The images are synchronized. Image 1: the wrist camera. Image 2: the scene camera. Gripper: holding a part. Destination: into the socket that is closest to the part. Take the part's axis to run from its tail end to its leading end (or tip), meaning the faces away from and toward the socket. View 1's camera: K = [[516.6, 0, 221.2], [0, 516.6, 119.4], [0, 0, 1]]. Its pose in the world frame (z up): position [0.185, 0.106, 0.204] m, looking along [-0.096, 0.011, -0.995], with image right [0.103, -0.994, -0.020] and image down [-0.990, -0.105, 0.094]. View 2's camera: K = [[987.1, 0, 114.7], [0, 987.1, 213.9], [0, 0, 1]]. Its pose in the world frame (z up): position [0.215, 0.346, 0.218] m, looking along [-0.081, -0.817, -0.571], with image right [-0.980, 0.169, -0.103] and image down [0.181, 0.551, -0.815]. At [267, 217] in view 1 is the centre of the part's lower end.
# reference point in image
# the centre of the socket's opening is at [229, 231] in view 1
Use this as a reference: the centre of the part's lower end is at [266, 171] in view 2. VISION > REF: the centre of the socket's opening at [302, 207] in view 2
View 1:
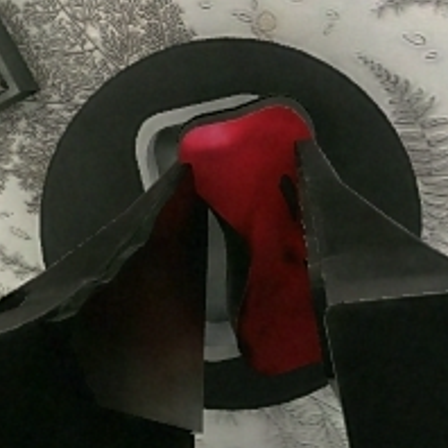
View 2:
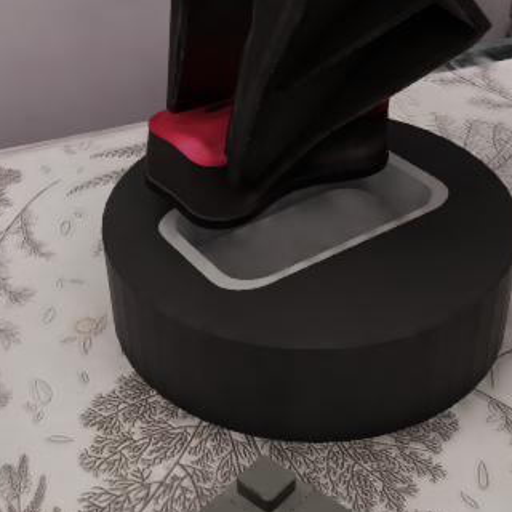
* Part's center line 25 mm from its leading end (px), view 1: [273, 252]
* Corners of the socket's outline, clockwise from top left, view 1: [138, 133], [268, 103], [318, 326], [192, 352]
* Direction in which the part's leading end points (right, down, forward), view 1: [0.03, -0.19, 0.98]
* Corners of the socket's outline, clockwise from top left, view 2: [162, 218], [354, 139], [446, 196], [240, 290]
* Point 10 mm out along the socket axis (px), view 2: [303, 181]
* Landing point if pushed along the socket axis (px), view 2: [266, 193]
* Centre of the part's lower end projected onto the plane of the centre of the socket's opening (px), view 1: [266, 210]
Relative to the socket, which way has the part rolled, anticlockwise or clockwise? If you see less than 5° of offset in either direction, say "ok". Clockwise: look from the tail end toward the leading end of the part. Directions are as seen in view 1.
ok
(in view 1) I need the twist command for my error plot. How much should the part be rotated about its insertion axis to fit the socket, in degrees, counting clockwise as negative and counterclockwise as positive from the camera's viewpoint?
-3°
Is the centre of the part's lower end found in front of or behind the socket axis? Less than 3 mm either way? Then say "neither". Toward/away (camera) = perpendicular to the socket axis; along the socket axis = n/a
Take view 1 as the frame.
In front
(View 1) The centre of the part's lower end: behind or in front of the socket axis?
In front
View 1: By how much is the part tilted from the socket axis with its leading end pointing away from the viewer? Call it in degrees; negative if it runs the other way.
-5
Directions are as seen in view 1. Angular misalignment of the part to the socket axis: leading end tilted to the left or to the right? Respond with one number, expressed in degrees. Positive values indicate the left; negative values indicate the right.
-1
